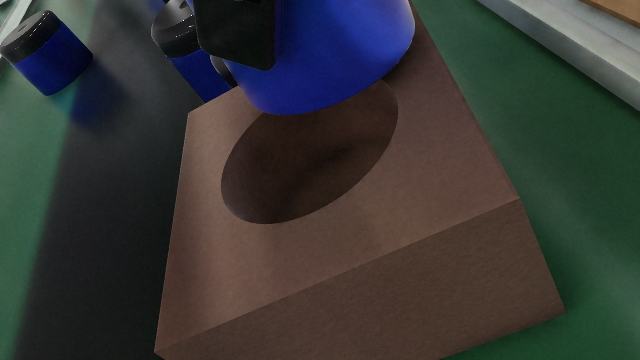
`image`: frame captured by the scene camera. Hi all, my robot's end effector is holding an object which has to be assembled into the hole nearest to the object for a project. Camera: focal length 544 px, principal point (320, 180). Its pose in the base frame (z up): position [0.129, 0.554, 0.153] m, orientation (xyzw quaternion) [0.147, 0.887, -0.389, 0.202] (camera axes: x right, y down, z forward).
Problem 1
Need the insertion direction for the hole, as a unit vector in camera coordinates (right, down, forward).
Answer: [0.47, 0.63, 0.61]
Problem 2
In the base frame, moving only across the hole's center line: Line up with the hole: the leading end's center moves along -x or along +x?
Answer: +x
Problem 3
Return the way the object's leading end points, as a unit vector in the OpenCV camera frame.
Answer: [0.38, 0.67, 0.64]
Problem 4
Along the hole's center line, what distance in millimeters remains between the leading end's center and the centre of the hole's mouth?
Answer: 7 mm
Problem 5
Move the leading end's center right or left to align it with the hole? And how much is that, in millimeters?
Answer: left, 21 mm
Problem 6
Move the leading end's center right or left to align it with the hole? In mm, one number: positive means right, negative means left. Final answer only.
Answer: -21
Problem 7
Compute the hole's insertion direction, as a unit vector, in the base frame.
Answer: [0.00, 0.00, -1.00]
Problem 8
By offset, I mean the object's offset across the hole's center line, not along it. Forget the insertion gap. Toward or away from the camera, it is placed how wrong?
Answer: Too far away from the camera
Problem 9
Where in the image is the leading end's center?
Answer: (326, 54)
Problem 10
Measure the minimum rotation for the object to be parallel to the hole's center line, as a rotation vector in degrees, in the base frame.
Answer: [0, 6, 0]
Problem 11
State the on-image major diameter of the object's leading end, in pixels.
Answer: 185 px
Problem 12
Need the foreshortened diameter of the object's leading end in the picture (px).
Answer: 90 px
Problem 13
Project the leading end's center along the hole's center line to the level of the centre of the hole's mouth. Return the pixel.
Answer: (336, 70)
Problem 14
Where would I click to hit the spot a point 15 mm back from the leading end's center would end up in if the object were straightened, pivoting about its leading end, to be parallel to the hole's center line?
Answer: (303, 16)
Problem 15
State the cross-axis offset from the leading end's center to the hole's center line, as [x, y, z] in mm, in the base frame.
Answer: [14.8, 28.9, 0.0]
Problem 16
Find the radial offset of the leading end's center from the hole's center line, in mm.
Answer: 32 mm
